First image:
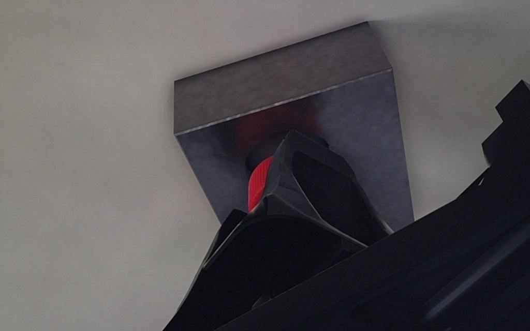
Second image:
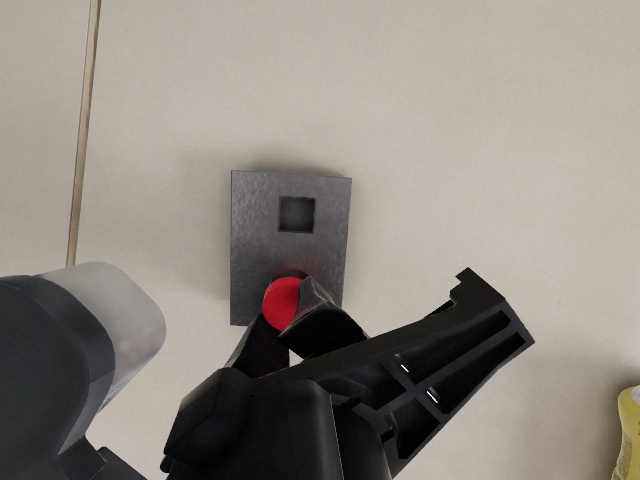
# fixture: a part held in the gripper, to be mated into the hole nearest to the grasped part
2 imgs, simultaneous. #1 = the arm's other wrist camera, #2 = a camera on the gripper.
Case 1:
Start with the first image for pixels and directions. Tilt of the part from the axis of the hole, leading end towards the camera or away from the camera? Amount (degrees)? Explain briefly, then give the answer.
Leading end at (294, 187)
10 mm back along its center line: (295, 207)
If it were straight, that would be at (299, 209)
The difference has a component of 2.0 px towards the camera
At about 2.14 px/mm, that's 2.0 / 2.14 = 0.9 mm
Its back end leans asin(0.9 / 10) = 5° that way, so its leading end points away from the camera
So: away, 5°
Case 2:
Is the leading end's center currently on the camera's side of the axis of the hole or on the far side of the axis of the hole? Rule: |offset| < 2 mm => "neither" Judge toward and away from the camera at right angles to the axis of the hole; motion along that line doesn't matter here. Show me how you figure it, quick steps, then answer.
The first image: leading end at (294, 187), hole at (288, 164)
The second image: leading end at (289, 299), hole at (292, 292)
Let g be the gap along the axis, d the offset away from the first image's camera, and s the offset to the right in the first image
s ≈ 0.1 mm
In the first image it looks 7.7 mm out along the axis: 0.68 g + 0.73 d = 7.7
In the second image it looks 4.8 mm out along the axis: 0.37 g - 0.91 d + 0.18 s = 4.8
Solving: g = 11.8 mm, d = -0.5 mm
So: neither
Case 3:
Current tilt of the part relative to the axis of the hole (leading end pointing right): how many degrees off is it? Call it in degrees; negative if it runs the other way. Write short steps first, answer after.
Leading end at (294, 187)
10 mm back along its center line: (295, 207)
If it were straight, that would be at (299, 209)
The difference has a component of 3.2 px left
At about 3.16 px/mm, that's 3.2 / 3.16 = 1.0 mm
Its back end leans asin(1.0 / 10) = 6° that way, so its leading end points right
So: +6
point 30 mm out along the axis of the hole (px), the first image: (303, 229)
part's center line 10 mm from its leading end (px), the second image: (288, 308)
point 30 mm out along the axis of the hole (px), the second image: (285, 312)
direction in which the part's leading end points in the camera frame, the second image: [-0.05, -0.30, 0.95]
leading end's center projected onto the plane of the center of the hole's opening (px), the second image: (292, 292)
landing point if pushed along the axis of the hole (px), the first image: (289, 163)
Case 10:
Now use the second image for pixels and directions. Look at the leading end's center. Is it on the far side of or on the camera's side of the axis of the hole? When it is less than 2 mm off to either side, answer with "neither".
neither
